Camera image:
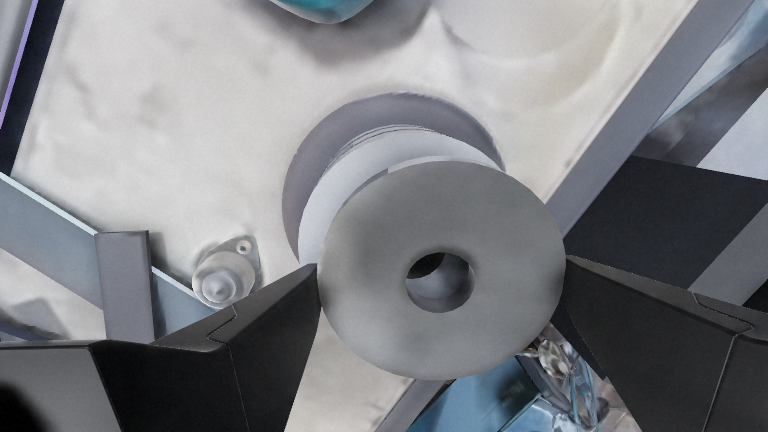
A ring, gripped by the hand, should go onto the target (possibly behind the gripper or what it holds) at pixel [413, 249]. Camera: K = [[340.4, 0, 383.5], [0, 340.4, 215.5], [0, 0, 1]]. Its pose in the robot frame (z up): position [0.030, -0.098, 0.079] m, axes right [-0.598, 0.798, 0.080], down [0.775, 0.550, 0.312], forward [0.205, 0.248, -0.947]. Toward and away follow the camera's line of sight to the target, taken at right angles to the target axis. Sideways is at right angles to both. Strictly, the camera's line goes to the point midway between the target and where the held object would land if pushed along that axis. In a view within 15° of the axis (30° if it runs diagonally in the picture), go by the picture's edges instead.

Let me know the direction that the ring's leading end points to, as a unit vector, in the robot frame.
[-0.07, 0.06, -1.00]

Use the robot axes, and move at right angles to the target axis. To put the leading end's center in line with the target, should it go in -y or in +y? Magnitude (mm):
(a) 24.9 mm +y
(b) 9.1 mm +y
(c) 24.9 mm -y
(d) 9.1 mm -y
d

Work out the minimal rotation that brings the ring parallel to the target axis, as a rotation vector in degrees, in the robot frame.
[-3, -4, 0]

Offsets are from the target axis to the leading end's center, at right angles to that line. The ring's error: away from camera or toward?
Away from the camera.

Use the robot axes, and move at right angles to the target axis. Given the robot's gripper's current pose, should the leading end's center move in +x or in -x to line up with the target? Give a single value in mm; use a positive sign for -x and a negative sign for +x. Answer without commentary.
0.6

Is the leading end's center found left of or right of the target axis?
right

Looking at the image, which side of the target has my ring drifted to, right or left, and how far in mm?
Right, 3.9 mm

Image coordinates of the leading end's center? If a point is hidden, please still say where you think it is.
[436, 270]

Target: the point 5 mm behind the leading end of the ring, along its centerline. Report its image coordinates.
[438, 278]

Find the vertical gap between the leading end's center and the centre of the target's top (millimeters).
4.1 mm

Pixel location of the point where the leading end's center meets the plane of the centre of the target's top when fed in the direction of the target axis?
[433, 264]

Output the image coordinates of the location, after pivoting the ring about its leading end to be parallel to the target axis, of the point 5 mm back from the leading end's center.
[440, 278]

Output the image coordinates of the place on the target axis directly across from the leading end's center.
[415, 254]
